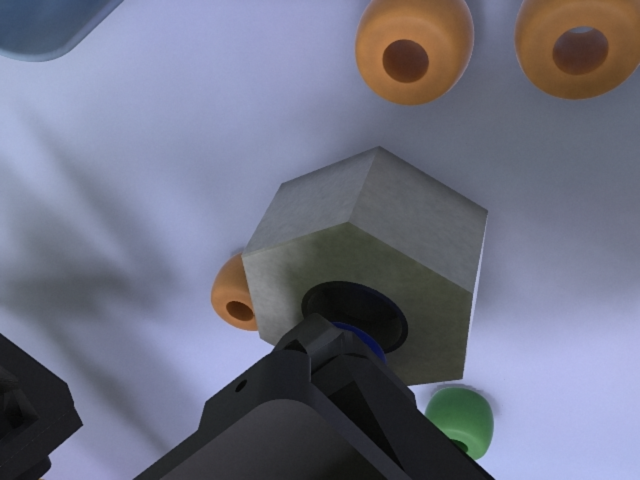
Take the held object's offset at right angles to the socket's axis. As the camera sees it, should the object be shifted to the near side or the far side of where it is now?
the near side

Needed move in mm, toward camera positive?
10 mm

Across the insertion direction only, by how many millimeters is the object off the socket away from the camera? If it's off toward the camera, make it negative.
+10 mm

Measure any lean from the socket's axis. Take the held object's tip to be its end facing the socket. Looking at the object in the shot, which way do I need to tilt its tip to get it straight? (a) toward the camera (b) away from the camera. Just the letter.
b

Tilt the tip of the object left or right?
Left

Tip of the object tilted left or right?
Right
